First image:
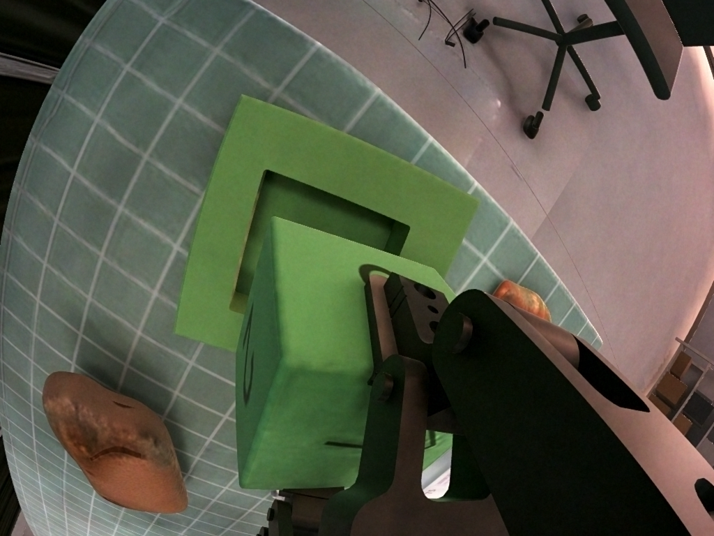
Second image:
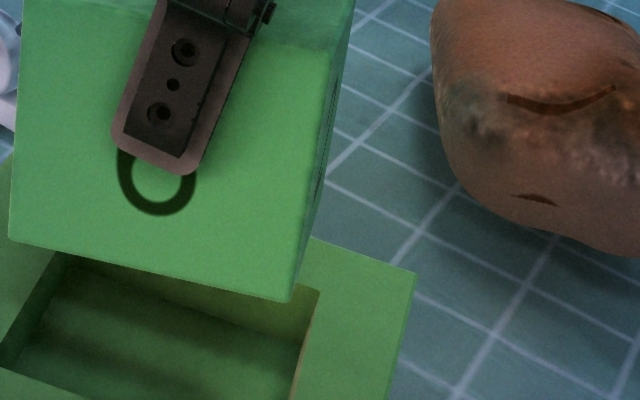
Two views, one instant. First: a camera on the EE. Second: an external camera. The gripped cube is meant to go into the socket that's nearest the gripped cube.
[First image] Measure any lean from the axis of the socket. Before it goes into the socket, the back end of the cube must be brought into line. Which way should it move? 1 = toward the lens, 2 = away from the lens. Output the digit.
1

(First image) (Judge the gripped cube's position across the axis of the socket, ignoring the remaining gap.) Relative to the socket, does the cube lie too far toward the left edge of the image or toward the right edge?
It lies too far toward the right edge.

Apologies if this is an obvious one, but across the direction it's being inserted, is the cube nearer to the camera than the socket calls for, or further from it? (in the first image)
further
